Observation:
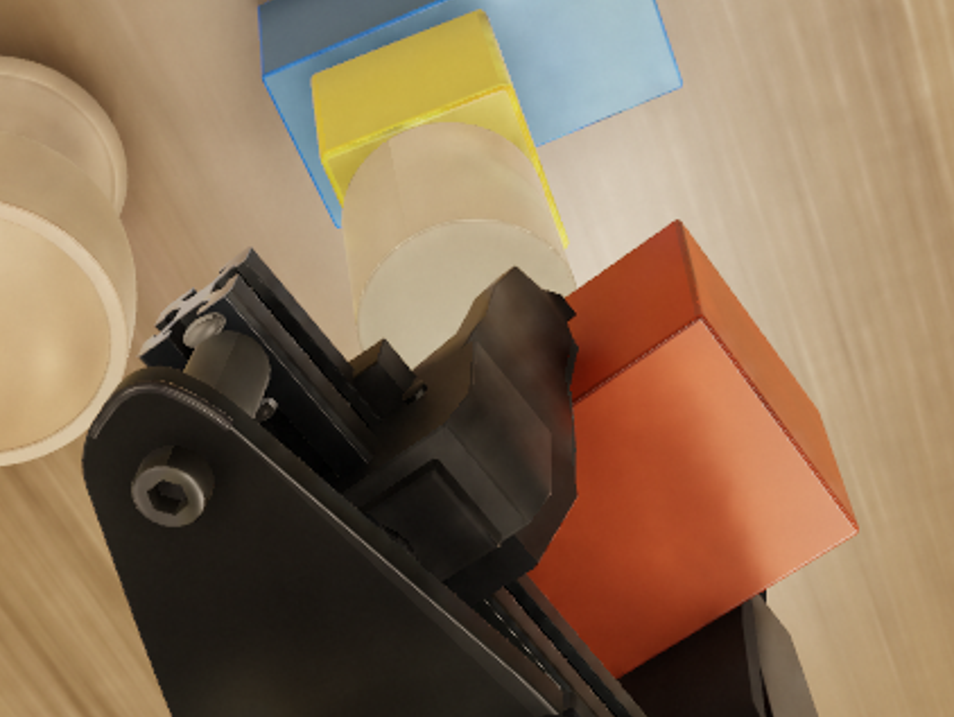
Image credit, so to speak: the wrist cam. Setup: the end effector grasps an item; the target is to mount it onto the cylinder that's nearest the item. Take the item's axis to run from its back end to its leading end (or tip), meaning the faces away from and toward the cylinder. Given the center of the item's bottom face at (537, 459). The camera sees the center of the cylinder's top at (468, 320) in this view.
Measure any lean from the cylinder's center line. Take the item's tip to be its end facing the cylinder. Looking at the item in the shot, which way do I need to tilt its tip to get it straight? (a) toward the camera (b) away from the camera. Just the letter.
a

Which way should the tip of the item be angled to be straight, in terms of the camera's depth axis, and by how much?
Toward the camera, 12°

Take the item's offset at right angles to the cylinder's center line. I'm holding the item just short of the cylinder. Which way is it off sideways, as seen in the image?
Right.

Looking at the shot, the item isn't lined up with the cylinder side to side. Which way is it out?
Right

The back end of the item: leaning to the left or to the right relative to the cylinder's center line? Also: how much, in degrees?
6° left

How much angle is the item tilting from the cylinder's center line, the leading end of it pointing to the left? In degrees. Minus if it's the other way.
-6

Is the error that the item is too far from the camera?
Yes

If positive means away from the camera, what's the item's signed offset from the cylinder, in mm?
+2.8 mm
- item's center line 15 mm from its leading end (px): (538, 517)
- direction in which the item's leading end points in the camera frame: [0.06, -0.42, 0.90]
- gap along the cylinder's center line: 29.7 mm
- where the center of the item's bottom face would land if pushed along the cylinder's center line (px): (502, 329)
